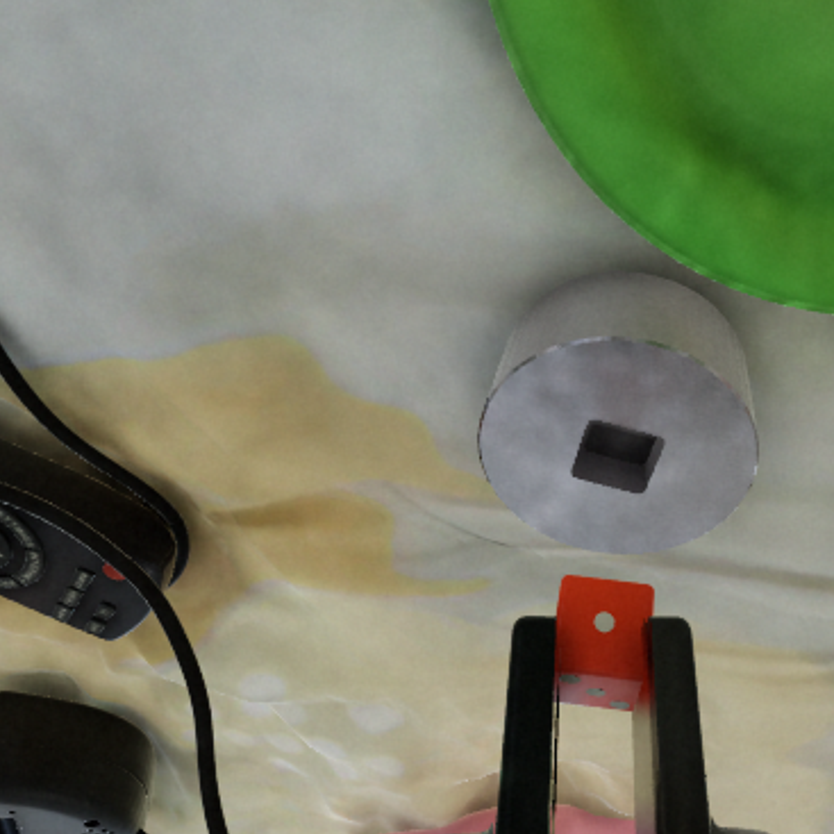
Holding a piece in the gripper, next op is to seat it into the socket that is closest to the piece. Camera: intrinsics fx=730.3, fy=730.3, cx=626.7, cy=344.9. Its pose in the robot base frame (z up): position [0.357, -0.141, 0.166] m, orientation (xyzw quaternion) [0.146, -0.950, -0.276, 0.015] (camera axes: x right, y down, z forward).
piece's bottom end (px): x=605, y=597
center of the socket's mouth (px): x=617, y=458
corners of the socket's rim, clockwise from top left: x=589, y=417, x=667, y=438, x=643, y=495, x=568, y=476
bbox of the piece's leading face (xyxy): [559, 570, 656, 622]
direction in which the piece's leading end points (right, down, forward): [0.08, -0.70, 0.71]
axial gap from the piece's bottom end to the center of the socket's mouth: 33 mm
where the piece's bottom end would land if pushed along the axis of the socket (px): x=617, y=465

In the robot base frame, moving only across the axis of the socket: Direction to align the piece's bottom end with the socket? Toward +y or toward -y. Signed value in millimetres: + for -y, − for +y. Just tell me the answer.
2

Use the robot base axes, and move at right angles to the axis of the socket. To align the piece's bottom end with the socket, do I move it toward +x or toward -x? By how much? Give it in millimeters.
1 mm +x

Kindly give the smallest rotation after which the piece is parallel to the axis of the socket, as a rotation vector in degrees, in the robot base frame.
[13, 2, 0]

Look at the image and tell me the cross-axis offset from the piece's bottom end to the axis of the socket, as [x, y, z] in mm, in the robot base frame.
[0.8, -2.0, 0.0]

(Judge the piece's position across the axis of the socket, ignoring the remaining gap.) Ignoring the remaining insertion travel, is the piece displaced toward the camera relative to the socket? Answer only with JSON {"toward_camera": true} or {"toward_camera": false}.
{"toward_camera": false}

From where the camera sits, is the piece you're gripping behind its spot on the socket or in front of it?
Behind

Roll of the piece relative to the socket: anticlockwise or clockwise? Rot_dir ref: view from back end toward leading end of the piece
anticlockwise

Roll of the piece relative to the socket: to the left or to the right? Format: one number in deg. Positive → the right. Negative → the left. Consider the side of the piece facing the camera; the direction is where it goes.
-10

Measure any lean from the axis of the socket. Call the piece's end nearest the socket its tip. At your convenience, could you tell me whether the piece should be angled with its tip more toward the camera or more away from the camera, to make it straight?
Away

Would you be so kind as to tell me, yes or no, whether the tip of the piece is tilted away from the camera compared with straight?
No
